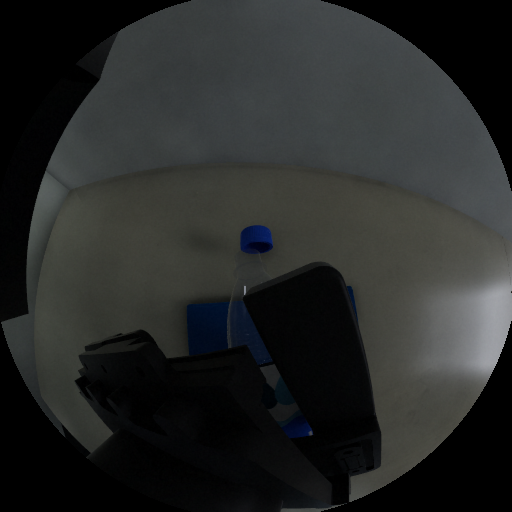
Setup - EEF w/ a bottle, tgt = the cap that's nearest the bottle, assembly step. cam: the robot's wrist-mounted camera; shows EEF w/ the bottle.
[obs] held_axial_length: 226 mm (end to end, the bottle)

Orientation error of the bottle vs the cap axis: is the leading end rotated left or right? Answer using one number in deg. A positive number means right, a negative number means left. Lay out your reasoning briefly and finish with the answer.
Leading end at (246, 256)
50 mm back along its center line: (258, 305)
If it were straight, that would be at (249, 308)
The difference has a component of 9.4 px right
At about 1.16 px/mm, that's 9.4 / 1.16 = 8.1 mm
Its back end leans asin(8.1 / 50) = 9° that way, so its leading end points left
Answer: -9
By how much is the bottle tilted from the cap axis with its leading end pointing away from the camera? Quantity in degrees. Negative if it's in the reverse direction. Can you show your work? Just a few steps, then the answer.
If it were straight, the bottle would be seen about 69° from end-on
It's seen about 56° from end-on
Its back end leans 69 - 56 = 13° closer to the camera, so its leading end points farther from the camera
Answer: +13
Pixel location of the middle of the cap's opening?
(256, 247)
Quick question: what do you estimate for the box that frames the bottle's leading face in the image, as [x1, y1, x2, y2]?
[233, 248, 259, 263]
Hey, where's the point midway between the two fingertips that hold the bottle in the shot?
(282, 382)
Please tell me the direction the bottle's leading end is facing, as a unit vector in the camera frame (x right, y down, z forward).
[-0.22, -0.81, 0.55]
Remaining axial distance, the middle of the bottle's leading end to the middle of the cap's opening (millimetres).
7.2 mm
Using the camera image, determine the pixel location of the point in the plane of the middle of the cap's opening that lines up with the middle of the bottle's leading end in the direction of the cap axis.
(246, 249)
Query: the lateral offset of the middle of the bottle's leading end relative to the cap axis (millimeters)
10.5 mm
